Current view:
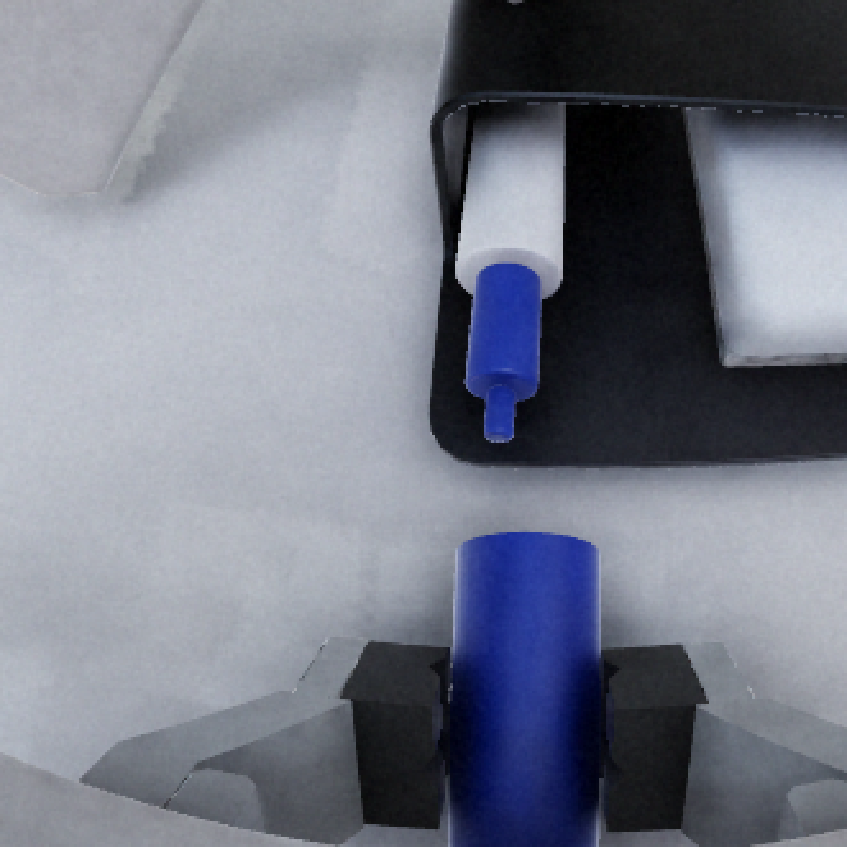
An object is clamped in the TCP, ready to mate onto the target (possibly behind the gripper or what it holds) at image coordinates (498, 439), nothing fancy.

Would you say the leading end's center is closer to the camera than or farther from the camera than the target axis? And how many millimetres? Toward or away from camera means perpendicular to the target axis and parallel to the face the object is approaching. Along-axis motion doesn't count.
2 mm closer

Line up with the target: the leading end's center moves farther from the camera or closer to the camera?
farther

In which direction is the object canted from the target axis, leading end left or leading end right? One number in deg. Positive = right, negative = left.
0

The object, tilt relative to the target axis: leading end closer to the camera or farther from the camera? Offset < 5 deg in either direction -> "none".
farther

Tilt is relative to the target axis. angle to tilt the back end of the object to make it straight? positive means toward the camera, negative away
-7°
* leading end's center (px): (528, 556)
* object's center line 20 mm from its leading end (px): (525, 703)
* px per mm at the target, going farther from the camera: 2.4

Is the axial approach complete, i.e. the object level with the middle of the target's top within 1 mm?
no
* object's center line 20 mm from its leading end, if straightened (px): (524, 704)
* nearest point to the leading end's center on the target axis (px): (493, 558)
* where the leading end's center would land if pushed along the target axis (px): (531, 434)
